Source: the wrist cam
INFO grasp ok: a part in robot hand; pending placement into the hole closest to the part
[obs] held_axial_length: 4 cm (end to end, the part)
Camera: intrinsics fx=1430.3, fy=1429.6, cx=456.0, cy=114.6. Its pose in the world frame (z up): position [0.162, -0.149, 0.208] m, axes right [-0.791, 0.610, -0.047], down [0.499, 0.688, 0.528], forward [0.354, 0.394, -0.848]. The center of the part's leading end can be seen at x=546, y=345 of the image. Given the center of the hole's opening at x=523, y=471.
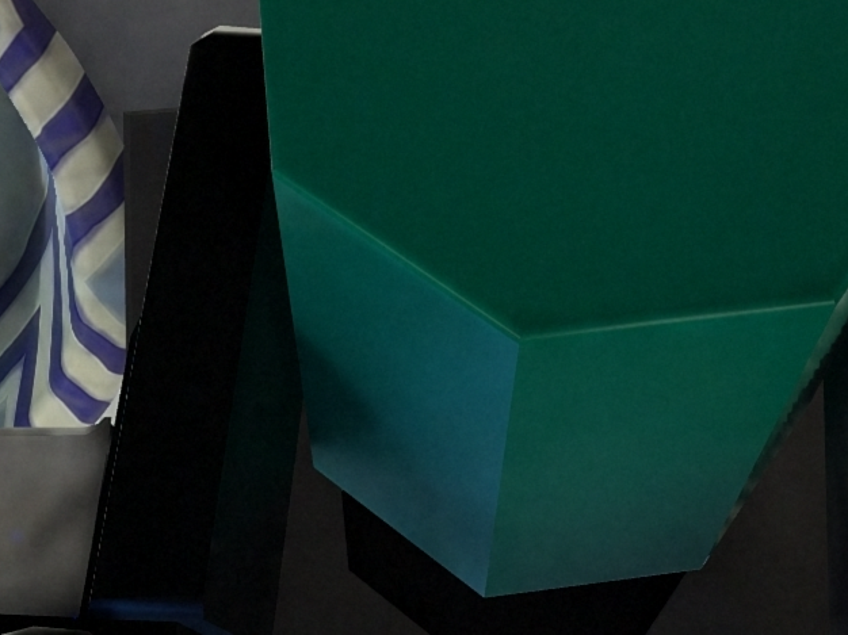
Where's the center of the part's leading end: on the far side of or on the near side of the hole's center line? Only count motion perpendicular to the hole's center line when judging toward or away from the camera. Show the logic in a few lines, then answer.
Leading end at x=546, y=345, hole at x=523, y=471
Gap along the axis ≈ 47.9 mm
Pushed straight in, it lands at x=500, y=539
Its miss has a component of 72.0 px to the near side
Scale that way ≈ 9.13 px/mm
Offset = 72.0 / 9.13 = 7.9 mm
Answer: near side
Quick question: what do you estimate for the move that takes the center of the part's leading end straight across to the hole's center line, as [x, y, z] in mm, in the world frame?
[-3.7, -0.9, -7.0]
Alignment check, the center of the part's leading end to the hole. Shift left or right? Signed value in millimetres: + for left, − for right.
-0.7
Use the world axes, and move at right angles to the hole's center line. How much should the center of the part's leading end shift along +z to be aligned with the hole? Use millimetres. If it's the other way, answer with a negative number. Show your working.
Move right ≈ 0.7 mm, along [-0.68, 0.71, 0.17]
Move to the far side ≈ 7.9 mm, along [-0.40, -0.17, -0.90]
z: 0.7 × 0.17 + 7.9 × -0.9 = -7.0 mm
Answer: -7.0
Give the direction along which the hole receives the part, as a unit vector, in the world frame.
[0.61, 0.68, -0.40]
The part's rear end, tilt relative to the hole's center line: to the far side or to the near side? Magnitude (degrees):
far side, 1 degree
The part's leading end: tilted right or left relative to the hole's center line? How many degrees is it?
right, 2 degrees
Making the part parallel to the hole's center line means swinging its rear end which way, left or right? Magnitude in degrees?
right, 2 degrees
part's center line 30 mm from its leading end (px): x=585, y=121
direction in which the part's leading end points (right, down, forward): [-0.03, 0.58, 0.81]
